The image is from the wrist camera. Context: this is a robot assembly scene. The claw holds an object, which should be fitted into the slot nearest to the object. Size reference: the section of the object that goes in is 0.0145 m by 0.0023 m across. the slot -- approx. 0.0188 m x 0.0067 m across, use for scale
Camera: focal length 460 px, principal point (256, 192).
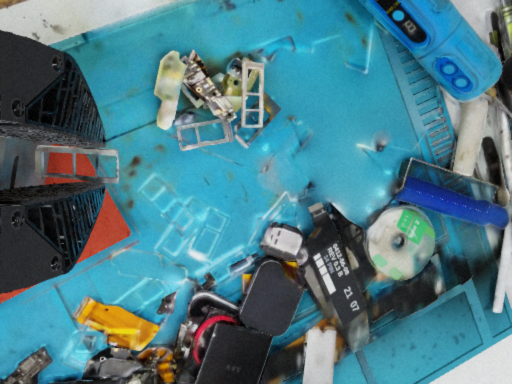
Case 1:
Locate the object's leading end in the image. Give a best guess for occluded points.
(35, 161)

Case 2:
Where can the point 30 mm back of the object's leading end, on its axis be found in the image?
(104, 165)

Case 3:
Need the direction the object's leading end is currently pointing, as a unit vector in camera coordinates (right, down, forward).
[-1.00, -0.07, 0.07]

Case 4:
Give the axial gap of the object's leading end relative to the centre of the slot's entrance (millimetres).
6 mm

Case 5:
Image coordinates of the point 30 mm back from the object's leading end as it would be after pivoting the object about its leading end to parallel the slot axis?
(108, 173)

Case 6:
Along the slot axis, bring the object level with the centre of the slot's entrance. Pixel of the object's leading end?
(21, 158)

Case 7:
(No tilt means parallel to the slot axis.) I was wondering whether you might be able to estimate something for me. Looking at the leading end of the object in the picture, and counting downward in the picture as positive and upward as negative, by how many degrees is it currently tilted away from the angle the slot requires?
+6°

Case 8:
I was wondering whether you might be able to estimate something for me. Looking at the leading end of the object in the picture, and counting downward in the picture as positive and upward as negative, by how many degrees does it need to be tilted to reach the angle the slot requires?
-6°

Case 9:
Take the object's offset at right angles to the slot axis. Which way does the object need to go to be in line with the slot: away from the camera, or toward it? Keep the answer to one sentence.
It needs to go toward the camera.

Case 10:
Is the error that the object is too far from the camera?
Yes

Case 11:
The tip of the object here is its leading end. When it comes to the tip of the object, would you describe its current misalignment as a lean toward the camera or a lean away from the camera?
Away

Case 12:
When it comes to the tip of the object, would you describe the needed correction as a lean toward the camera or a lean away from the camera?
Toward
